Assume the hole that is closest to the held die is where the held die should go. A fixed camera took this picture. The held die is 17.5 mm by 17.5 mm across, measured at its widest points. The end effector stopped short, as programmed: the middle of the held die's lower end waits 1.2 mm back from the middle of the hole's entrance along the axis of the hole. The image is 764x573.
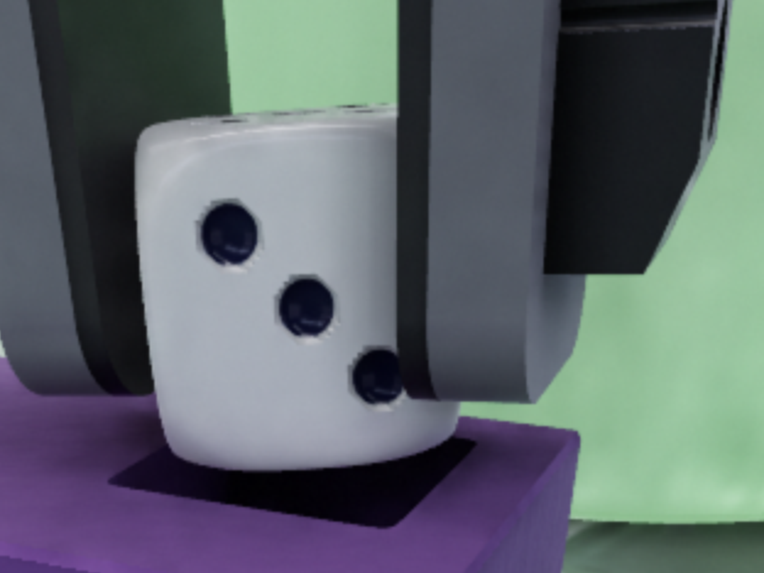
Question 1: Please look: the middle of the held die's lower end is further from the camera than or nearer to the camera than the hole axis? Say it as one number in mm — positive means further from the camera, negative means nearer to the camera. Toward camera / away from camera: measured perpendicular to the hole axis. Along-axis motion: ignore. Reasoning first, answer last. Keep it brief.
Lower end at (311, 434), hole at (300, 461)
Gap along the axis ≈ 1.2 mm
Pushed straight in, it lands at (310, 454)
Its miss has a component of 7.1 px further from the camera
Scale that way ≈ 4.94 px/mm
Offset = 7.1 / 4.94 = 1.4 mm
Answer: 1.4
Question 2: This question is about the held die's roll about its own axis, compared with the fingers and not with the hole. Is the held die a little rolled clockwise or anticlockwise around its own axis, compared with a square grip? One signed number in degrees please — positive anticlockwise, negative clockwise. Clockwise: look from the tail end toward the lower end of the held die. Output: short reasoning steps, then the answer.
Across its lower end, its midline runs from (172, 443) to (450, 425)
Square in the fingers, that would run from (183, 431) to (447, 438)
So it's rolled about 20° anticlockwise
Answer: 20
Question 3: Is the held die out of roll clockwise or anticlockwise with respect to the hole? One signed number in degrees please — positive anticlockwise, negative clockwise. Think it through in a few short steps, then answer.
Across its lower end, its midline runs from (172, 443) to (450, 425)
Matched to the hole, that would run from (187, 428) to (445, 440)
So it's rolled about 24° anticlockwise
Answer: 24
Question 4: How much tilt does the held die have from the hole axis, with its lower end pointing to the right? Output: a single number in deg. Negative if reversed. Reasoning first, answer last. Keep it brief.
Lower end at (311, 434)
10 mm back along its center line: (302, 261)
If it were straight, that would be at (315, 261)
The difference has a component of 13.6 px to the left
At about 17.12 px/mm, that's 13.6 / 17.12 = 0.8 mm
Its tail end leans asin(0.8 / 10) = 5° that way, so its lower end points to the right
Answer: 5
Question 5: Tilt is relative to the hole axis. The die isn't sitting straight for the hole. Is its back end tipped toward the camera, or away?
Away
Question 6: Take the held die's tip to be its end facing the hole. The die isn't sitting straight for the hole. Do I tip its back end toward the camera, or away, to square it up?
Toward
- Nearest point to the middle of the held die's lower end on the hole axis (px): (301, 441)
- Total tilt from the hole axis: 5°
